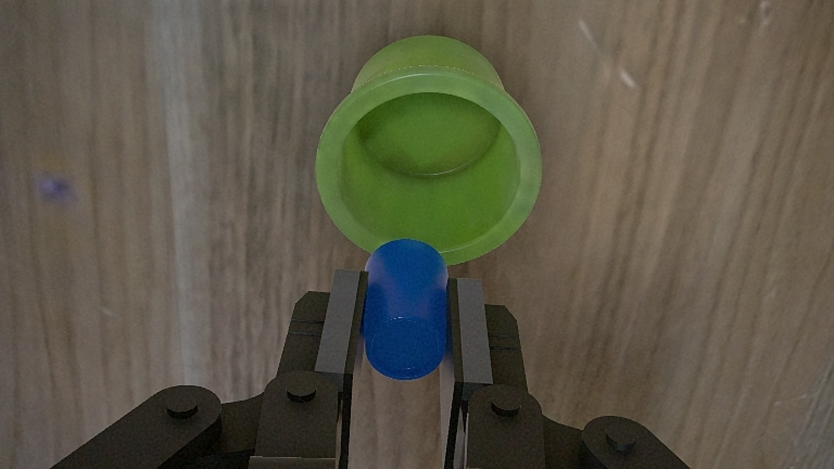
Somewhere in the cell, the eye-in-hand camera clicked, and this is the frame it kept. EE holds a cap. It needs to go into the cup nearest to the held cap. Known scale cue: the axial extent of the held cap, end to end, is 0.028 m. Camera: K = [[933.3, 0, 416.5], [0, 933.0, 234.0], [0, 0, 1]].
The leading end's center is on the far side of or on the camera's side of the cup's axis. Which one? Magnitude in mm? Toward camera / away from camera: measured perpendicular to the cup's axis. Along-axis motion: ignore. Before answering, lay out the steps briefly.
Leading end at (405,274), cup at (428,176)
Gap along the axis ≈ 17.3 mm
Pushed straight in, it lands at (406,230)
Its miss has a component of 54.0 px away from the camera
Scale that way ≈ 3.64 px/mm
Offset = 54.0 / 3.64 = 14.8 mm
=> 14.8 mm to the far side
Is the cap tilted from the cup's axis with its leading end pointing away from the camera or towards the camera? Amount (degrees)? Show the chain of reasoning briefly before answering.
If it were straight, the cap would be seen about 37° from end-on
It's seen about 32° from end-on
Its tail end leans 37 - 32 = 5° towards the camera, so its leading end points away from the camera
=> 5° away
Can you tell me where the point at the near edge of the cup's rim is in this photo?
(429,93)
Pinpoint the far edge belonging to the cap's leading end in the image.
(405,309)
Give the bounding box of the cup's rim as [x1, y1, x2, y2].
[336, 93, 520, 251]
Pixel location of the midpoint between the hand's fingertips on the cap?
(404,330)
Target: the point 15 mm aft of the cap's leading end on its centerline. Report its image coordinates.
(405,312)
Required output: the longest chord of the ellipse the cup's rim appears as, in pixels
184
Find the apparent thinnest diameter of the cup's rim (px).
157
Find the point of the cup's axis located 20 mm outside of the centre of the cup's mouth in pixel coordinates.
(429,225)
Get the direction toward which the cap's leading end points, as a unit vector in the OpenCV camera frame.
[0.00, -0.49, 0.87]
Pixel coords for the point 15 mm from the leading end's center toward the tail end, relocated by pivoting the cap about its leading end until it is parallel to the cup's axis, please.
(404,317)
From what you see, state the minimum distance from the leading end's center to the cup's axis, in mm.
15.6
